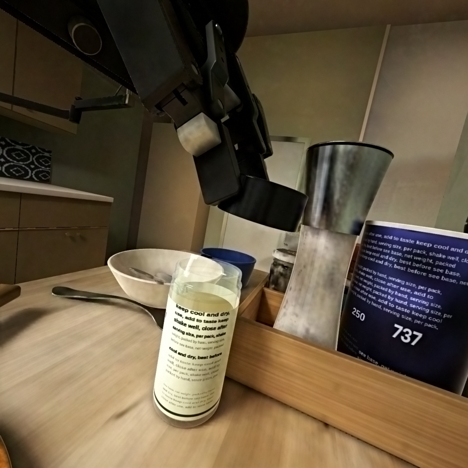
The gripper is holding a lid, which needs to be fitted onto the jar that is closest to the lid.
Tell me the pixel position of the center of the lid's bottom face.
(256, 218)
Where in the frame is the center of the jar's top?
(210, 266)
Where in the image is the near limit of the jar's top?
(204, 276)
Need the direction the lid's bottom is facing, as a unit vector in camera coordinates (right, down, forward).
[-0.30, 0.94, 0.18]
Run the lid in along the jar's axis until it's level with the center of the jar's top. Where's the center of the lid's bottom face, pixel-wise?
(244, 277)
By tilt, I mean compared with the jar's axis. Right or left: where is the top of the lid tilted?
right
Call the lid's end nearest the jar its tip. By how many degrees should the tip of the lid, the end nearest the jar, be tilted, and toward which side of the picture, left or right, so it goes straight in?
7° to the right
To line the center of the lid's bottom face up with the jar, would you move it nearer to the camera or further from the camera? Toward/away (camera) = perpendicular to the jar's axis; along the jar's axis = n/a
further
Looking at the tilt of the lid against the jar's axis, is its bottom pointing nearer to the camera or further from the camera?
further
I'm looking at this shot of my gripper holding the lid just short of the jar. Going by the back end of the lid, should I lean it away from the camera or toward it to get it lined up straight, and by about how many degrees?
Away from the camera, 4°
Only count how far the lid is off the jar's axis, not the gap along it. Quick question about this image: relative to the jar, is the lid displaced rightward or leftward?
It's displaced rightward.
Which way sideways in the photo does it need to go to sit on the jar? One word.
left
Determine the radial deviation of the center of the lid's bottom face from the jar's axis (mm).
25.0 mm
